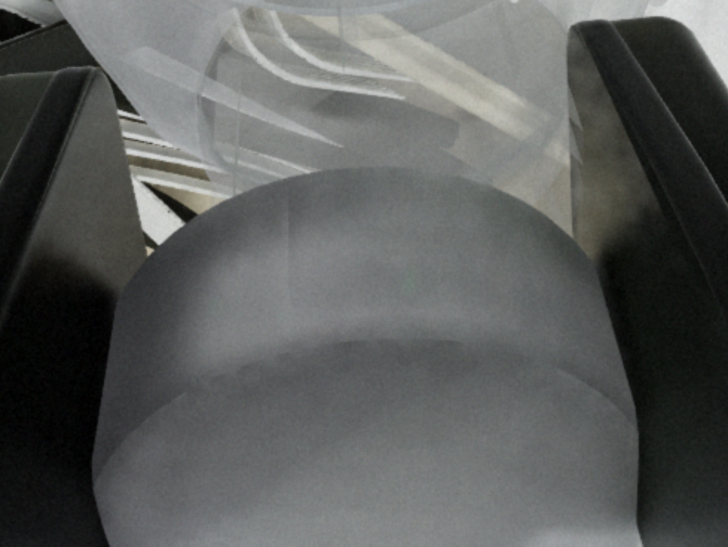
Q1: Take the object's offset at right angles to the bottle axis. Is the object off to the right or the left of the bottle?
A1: It's off to the left.
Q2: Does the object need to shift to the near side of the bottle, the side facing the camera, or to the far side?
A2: near
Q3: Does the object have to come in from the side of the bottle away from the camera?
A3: Yes
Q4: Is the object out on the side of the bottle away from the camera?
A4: Yes
